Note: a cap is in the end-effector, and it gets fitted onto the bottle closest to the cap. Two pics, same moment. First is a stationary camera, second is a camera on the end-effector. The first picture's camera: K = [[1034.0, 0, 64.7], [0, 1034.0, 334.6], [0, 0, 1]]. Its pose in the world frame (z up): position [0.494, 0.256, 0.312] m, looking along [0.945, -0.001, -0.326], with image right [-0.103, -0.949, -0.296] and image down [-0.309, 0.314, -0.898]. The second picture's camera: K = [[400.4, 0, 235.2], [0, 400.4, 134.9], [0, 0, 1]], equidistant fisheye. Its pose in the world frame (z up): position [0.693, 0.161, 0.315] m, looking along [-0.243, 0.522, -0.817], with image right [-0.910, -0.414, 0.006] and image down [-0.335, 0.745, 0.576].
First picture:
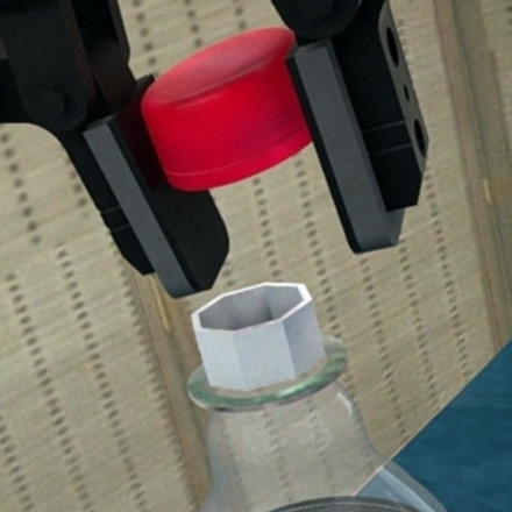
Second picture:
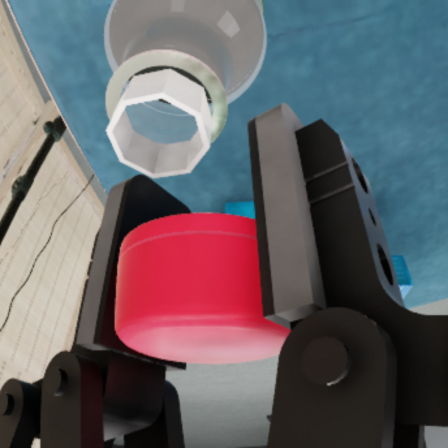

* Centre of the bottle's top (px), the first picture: (249, 307)
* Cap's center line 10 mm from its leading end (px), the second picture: (208, 313)

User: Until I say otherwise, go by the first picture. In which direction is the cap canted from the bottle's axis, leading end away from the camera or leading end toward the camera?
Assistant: Away

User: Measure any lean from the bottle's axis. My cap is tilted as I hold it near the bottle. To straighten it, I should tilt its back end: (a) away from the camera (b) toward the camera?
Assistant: a
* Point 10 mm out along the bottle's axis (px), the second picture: (150, 165)
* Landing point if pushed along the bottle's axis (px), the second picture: (215, 142)
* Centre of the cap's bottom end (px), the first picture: (248, 145)

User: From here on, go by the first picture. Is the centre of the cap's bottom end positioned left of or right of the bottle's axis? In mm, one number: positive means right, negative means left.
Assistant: 7.2

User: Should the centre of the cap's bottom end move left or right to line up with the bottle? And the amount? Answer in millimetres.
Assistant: 7.2 mm left

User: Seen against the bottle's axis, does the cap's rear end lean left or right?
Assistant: Left

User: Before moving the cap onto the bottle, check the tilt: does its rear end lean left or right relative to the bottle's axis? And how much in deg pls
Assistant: 8.4 deg left
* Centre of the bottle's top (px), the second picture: (157, 138)
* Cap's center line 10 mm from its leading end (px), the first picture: (227, 94)
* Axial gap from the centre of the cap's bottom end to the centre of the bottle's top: 34.1 mm
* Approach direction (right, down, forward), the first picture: [0.30, 0.90, 0.33]
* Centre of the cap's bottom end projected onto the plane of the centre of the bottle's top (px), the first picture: (292, 319)

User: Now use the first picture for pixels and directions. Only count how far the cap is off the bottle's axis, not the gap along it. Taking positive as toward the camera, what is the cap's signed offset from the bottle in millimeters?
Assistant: +11.9 mm

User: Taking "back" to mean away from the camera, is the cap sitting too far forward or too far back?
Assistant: too far forward
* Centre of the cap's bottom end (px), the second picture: (209, 259)
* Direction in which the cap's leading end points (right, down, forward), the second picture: [-0.02, -0.72, 0.69]
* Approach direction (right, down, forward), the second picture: [-0.01, -0.58, 0.82]
